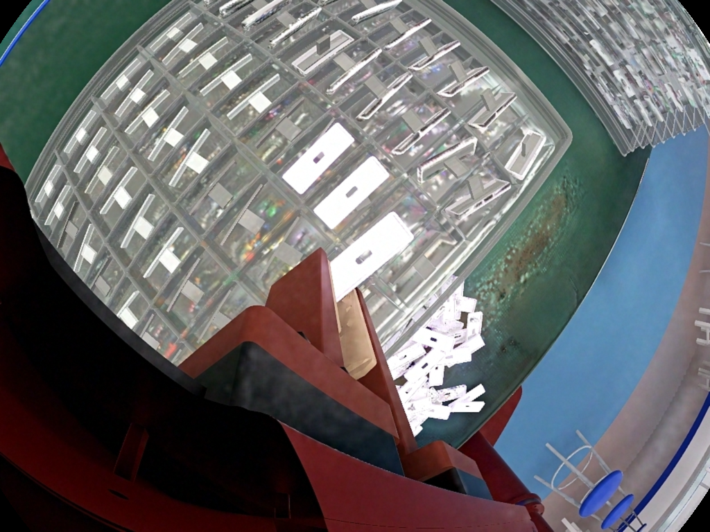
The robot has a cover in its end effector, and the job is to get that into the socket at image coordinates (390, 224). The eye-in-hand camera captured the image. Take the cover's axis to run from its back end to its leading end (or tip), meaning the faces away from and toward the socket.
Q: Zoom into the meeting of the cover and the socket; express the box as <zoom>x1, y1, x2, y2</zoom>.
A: <zoom>290, 140, 560, 410</zoom>
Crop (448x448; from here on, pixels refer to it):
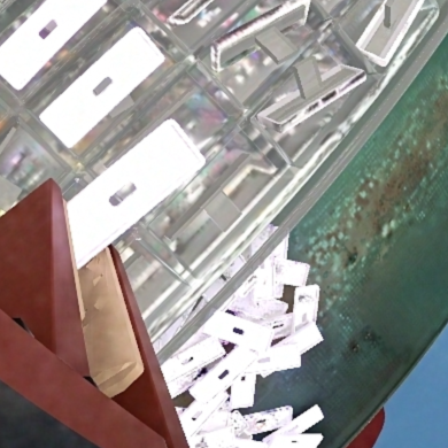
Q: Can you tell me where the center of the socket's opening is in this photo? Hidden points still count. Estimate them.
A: (167,141)
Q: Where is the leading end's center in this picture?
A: (121,193)
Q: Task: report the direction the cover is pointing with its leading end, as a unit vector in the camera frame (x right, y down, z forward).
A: [-0.08, -0.16, 0.98]
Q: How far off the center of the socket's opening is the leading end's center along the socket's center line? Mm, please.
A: Hard to tell from nearly end-on: probably 16 to 30 mm. A look from the side would help.
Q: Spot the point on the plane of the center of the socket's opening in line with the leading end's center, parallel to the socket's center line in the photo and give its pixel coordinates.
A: (111,191)
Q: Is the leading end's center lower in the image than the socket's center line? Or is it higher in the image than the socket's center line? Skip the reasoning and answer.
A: Lower
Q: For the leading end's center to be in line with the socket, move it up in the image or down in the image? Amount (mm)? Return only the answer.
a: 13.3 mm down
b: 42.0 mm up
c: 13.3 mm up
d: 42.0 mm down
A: c
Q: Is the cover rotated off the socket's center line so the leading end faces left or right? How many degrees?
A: Right, 0.1 degrees
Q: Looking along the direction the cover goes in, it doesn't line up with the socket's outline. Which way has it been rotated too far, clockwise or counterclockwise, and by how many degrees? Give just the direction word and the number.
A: clockwise 5.2
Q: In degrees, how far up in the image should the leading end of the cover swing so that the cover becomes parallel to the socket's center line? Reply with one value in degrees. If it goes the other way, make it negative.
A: -5.8
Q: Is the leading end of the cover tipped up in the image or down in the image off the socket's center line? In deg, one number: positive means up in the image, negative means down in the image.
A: 5.8
